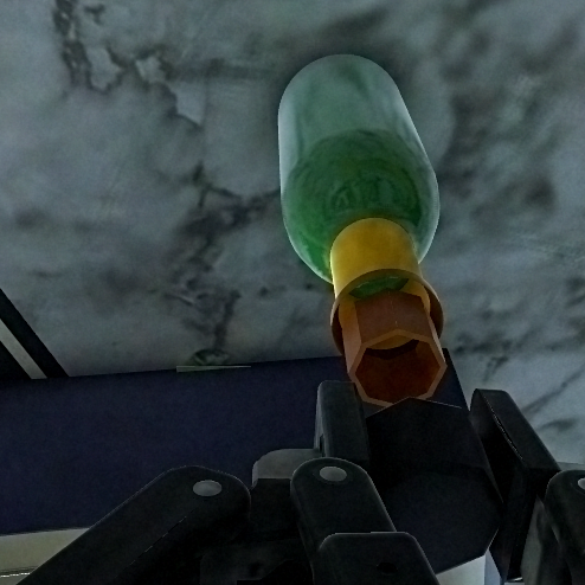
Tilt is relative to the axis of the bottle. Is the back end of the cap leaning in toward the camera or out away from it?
toward
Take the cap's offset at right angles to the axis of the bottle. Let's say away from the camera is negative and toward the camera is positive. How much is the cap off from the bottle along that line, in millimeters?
+1 mm
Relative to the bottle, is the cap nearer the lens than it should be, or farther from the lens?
Nearer
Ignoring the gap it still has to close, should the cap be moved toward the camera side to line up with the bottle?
No
